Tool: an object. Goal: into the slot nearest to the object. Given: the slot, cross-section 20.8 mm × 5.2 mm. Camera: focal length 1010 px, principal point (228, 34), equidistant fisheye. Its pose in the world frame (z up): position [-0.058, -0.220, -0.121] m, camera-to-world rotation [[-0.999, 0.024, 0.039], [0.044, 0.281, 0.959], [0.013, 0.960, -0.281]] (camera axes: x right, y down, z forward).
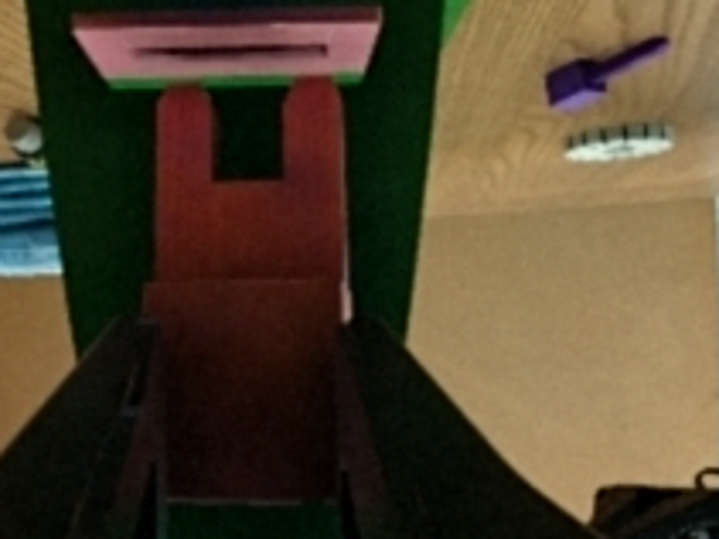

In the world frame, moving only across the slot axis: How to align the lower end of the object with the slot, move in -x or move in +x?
+x
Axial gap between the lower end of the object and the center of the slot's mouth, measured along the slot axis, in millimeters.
3.2 mm
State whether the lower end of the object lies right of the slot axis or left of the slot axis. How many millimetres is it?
2.2 mm right
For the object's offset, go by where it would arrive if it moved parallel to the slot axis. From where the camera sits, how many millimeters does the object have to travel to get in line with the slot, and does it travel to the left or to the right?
2.2 mm, to the left
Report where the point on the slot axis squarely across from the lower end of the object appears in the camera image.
(230, 81)
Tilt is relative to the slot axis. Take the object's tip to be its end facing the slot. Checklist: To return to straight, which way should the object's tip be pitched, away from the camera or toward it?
The tip should be pitched 5° toward the camera.
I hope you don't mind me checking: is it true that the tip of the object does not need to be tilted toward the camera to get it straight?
No
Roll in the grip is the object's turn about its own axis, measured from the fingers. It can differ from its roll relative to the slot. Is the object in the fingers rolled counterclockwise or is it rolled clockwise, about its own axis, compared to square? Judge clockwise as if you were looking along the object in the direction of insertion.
Counterclockwise
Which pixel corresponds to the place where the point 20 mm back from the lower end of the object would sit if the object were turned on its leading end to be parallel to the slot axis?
(252, 262)
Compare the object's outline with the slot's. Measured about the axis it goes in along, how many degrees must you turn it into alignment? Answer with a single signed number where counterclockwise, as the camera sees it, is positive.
-7 degrees
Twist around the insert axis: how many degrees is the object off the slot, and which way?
7°, counterclockwise
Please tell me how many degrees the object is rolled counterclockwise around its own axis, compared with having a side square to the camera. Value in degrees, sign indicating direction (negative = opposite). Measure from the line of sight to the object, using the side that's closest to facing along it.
+8
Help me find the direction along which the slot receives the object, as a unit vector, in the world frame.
[0.00, 0.00, -1.00]
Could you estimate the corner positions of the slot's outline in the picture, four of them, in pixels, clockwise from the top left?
(133, 49), (324, 44), (322, 57), (140, 62)
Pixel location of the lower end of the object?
(249, 82)
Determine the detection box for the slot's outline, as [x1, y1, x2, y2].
[133, 44, 324, 62]
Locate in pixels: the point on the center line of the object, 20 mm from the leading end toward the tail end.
(251, 261)
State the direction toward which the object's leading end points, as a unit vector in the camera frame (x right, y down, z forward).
[0.00, -0.93, 0.36]
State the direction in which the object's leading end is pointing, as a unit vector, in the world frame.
[-0.01, 0.08, -1.00]
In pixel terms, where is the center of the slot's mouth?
(229, 53)
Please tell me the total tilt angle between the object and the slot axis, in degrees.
5
